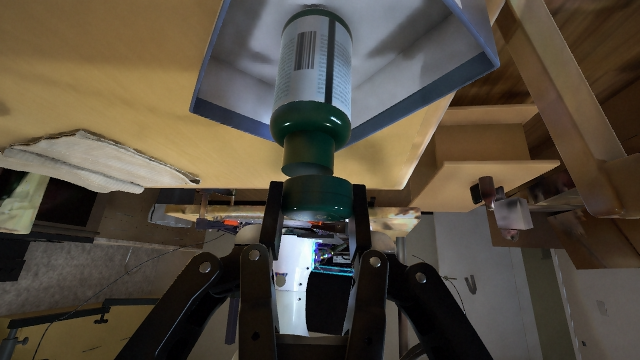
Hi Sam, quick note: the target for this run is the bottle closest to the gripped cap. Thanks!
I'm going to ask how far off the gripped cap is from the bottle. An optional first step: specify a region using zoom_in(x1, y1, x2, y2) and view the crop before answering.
zoom_in(250, 140, 380, 270)
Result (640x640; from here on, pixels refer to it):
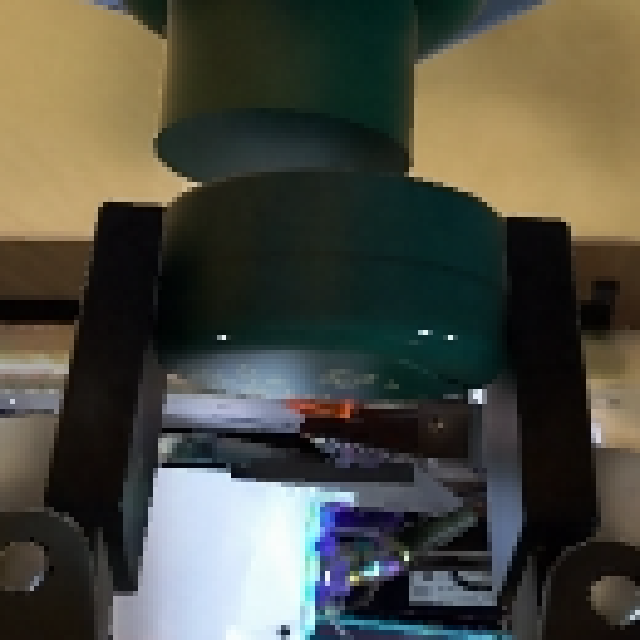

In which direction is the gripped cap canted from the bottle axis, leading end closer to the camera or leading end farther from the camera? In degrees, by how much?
Closer, 1 degree

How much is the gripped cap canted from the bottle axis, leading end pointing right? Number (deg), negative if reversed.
-1

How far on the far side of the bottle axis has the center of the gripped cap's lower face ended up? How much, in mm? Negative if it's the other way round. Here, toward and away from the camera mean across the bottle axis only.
-3.1

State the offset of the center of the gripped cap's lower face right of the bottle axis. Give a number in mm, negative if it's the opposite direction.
6.7

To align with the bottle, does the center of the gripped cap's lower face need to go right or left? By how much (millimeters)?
Left, 6.7 mm

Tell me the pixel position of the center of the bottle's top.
(282, 159)

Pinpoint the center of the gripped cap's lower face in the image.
(335, 223)

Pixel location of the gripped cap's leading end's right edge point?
(504, 231)

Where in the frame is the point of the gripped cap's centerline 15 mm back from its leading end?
(330, 351)

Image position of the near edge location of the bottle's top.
(283, 109)

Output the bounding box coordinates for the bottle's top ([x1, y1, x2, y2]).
[154, 108, 412, 201]

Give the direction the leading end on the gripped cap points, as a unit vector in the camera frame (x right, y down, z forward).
[0.03, -0.95, 0.31]

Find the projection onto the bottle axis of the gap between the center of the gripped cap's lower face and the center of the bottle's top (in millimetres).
8.6 mm

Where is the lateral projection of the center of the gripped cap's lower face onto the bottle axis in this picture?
(277, 227)

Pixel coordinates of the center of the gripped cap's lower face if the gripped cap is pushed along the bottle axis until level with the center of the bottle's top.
(339, 154)
